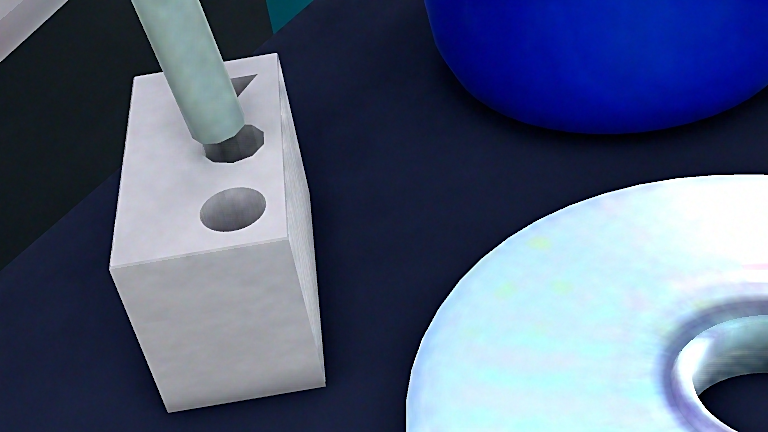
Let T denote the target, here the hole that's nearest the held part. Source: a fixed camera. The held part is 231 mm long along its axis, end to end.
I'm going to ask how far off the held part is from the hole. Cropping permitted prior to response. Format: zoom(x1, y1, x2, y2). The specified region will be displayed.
zoom(70, 0, 330, 260)
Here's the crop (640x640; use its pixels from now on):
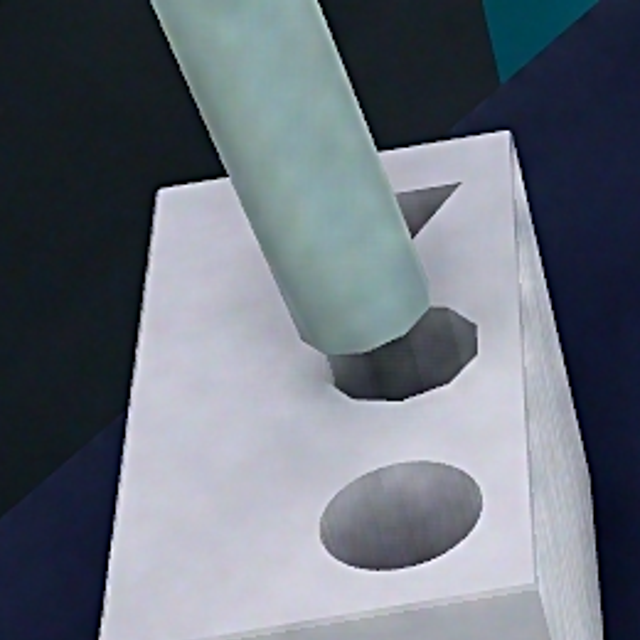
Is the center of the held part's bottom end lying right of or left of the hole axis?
Left
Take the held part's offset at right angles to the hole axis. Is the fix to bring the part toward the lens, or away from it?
Away from the lens, 1.7 mm.
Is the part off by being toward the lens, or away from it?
Toward the lens, 1.7 mm.
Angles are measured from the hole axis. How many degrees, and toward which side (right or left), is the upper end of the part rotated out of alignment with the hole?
6° to the left
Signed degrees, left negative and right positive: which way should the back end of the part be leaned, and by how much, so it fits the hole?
+6°
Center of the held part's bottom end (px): (365, 311)
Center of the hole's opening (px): (401, 352)
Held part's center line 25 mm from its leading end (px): (271, 86)
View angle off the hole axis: 55°
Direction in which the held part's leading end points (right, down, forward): [0.23, 0.73, 0.64]
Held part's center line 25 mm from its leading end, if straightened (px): (300, 80)
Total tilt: 6°
